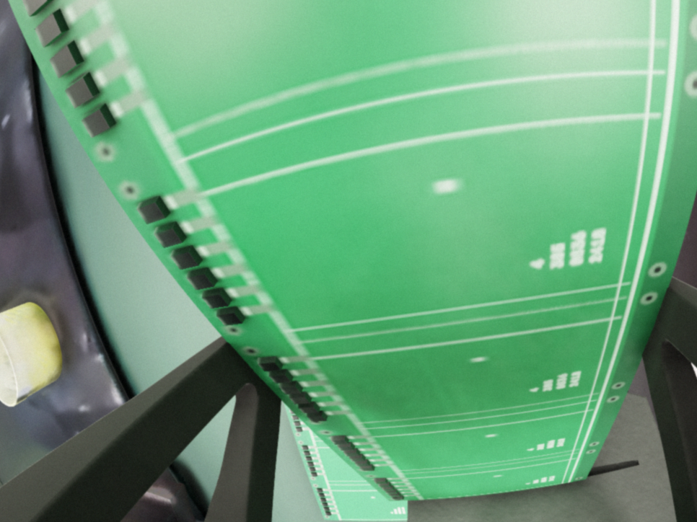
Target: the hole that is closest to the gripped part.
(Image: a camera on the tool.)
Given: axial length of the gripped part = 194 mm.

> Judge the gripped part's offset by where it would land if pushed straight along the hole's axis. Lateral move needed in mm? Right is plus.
22 mm
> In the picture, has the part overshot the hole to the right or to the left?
It has overshot to the left.
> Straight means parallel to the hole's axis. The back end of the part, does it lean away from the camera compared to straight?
No
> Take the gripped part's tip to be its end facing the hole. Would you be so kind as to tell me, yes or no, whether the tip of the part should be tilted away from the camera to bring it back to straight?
No
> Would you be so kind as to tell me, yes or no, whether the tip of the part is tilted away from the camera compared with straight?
Yes
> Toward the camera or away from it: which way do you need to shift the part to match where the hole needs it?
Away
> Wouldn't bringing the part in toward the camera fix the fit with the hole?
No
